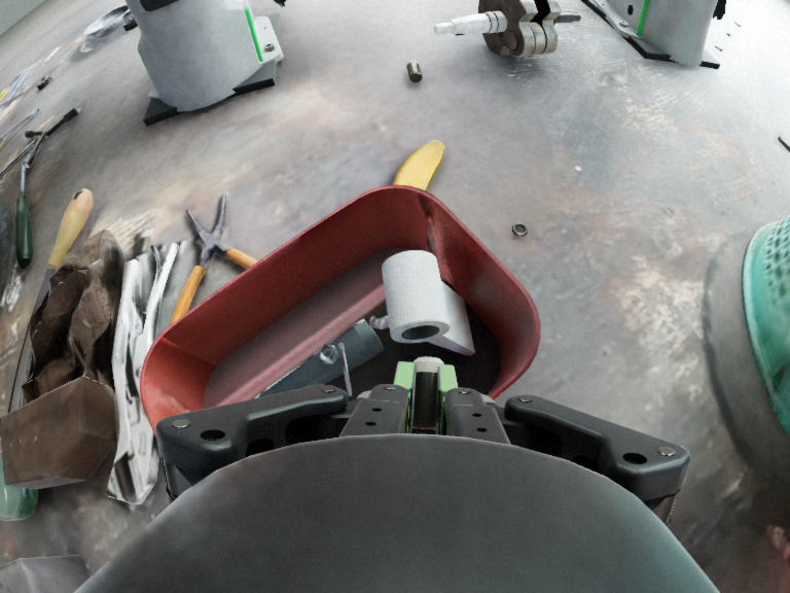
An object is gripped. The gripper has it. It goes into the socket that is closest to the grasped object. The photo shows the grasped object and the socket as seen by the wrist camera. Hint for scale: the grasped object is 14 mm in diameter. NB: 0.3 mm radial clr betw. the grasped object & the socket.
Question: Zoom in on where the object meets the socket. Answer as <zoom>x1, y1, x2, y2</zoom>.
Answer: <zoom>340, 300, 510, 470</zoom>
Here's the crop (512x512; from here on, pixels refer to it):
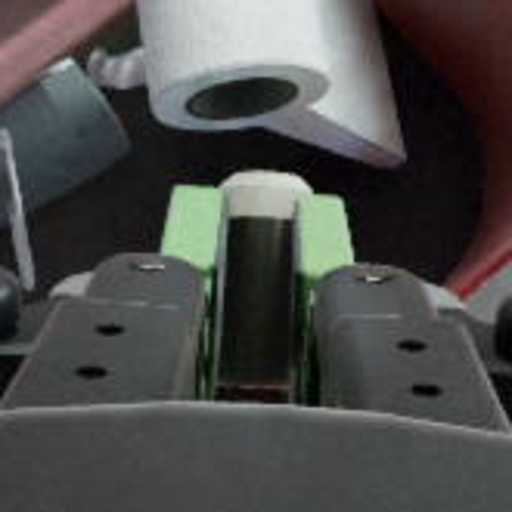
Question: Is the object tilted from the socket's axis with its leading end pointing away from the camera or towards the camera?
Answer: towards
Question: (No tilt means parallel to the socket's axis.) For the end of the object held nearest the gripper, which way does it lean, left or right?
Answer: left
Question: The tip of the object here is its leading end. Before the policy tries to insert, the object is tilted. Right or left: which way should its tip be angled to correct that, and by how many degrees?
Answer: Left, 12.2 degrees
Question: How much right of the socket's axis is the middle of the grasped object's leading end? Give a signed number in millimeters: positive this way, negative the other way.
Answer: 1.7
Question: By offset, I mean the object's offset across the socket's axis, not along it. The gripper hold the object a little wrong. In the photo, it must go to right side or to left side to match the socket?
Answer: Left side
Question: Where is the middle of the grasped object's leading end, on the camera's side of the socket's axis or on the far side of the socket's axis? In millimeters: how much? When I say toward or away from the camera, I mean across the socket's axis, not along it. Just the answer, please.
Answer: 1.8 mm to the camera's side
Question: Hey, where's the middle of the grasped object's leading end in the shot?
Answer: (266, 178)
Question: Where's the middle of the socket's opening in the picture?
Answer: (241, 99)
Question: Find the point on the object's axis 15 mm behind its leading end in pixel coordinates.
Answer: (260, 282)
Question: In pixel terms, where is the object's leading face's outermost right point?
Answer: (311, 180)
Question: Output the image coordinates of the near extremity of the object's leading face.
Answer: (264, 169)
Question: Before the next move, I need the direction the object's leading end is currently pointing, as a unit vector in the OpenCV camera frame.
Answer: [0.07, -0.94, 0.33]
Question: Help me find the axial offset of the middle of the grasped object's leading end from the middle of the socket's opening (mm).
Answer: 13.1
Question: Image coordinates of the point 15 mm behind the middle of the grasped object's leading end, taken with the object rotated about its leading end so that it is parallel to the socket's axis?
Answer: (283, 280)
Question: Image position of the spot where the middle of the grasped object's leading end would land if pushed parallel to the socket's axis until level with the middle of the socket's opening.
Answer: (252, 93)
